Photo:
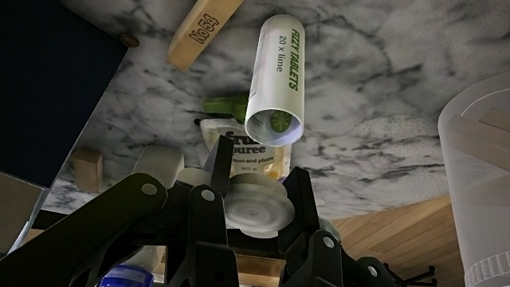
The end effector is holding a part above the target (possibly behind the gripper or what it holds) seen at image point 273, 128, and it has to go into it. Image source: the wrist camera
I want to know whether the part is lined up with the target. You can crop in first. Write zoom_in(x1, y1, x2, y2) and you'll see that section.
zoom_in(170, 70, 350, 250)
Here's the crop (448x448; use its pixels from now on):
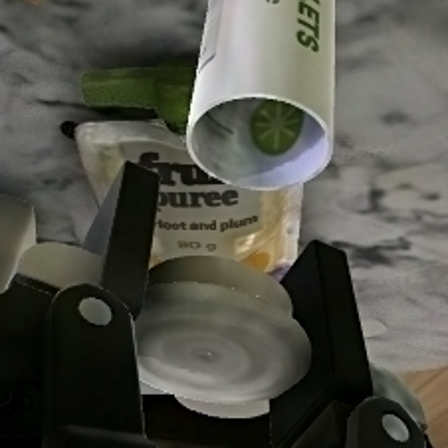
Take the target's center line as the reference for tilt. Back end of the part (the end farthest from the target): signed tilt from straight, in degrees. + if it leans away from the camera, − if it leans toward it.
-4°
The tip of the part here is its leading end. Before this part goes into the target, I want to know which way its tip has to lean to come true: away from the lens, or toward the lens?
Toward the lens
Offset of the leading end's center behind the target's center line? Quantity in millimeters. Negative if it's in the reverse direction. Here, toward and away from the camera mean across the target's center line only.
2.0
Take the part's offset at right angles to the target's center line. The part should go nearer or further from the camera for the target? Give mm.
Nearer, 2.0 mm.
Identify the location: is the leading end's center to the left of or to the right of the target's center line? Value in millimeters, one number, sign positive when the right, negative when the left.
-5.3
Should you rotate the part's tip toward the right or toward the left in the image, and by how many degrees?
Toward the left, 3°
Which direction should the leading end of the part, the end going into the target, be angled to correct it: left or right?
left
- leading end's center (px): [215, 301]
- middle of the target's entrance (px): [259, 145]
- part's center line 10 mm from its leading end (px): [206, 351]
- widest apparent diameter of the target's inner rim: 138 px
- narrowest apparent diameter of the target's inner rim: 89 px
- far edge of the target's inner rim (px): [253, 187]
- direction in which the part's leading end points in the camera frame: [0.15, -0.74, 0.65]
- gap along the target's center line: 35.5 mm
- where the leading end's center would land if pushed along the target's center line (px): [232, 149]
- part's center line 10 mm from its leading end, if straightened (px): [209, 353]
